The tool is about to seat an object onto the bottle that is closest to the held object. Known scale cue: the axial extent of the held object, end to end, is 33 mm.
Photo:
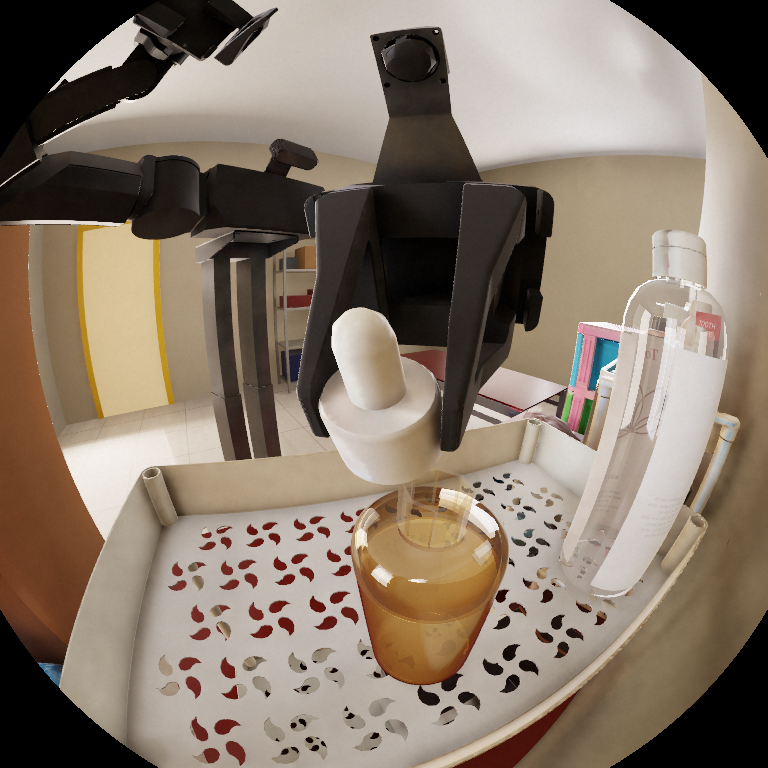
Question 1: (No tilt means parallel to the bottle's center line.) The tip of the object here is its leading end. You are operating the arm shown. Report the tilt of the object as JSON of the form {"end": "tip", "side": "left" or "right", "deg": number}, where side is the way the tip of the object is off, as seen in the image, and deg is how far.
{"end": "tip", "side": "right", "deg": 4}
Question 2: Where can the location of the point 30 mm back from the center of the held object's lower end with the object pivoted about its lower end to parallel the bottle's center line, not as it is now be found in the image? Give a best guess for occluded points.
[395, 304]
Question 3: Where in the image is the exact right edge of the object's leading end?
[445, 440]
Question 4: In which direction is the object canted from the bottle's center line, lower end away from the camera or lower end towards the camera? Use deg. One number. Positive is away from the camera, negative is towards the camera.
25
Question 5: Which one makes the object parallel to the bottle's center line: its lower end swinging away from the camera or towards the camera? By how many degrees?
towards, 25°
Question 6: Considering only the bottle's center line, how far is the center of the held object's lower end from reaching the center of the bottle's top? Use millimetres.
15 mm
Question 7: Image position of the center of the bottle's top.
[436, 487]
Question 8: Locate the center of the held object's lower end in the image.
[391, 438]
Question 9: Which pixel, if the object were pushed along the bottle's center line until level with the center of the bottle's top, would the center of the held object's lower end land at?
[389, 491]
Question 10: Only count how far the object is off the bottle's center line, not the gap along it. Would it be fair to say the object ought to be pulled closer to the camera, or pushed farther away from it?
pushed
